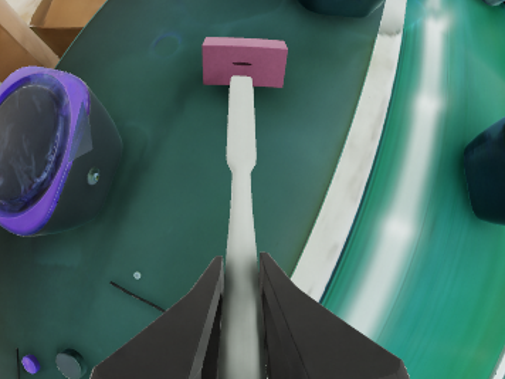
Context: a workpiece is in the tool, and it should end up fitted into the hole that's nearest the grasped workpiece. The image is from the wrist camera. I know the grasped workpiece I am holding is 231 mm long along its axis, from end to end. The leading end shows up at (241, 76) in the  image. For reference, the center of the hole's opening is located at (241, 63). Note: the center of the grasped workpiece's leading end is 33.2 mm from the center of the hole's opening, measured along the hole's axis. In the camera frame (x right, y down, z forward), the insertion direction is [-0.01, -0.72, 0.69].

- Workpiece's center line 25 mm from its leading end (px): (241, 92)
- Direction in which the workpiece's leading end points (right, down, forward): [-0.01, -0.78, 0.62]
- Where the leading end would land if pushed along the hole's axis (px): (241, 62)
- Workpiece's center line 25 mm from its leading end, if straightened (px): (241, 90)
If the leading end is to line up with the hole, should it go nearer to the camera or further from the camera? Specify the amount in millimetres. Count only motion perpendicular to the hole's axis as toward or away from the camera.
2 mm further
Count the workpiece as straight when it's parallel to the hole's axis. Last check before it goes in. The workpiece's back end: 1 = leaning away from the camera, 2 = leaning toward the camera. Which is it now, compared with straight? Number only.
1
